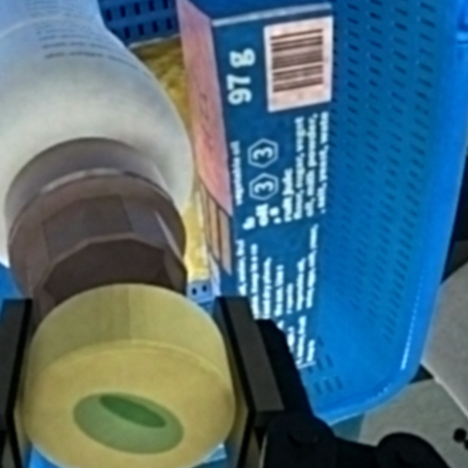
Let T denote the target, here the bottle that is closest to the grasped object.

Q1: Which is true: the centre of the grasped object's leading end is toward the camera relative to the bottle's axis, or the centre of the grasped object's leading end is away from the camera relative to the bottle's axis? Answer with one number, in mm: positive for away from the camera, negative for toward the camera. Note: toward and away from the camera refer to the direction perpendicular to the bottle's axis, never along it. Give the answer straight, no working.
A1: 5.7
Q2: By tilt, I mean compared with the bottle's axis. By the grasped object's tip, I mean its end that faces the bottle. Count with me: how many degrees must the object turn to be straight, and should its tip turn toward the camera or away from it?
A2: 5.4 degrees, toward the camera.
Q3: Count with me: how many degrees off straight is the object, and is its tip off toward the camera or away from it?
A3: 5.4 degrees, away from the camera.
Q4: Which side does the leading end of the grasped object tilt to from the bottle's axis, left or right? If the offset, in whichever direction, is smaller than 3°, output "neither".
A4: right
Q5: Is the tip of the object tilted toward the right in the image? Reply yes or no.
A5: yes
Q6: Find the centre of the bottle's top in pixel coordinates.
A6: (111, 298)
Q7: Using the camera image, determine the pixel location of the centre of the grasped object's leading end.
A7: (126, 358)
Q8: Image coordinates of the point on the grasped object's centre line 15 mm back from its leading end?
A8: (129, 413)
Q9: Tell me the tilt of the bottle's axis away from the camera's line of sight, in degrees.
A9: 43.0°
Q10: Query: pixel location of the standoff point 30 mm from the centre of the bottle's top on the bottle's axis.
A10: (143, 406)
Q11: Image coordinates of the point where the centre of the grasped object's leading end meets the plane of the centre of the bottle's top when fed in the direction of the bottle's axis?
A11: (115, 317)
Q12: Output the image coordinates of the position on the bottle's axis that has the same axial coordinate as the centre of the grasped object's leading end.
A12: (123, 339)
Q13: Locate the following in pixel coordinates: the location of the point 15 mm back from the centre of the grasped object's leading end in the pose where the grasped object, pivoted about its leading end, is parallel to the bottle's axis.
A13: (142, 415)
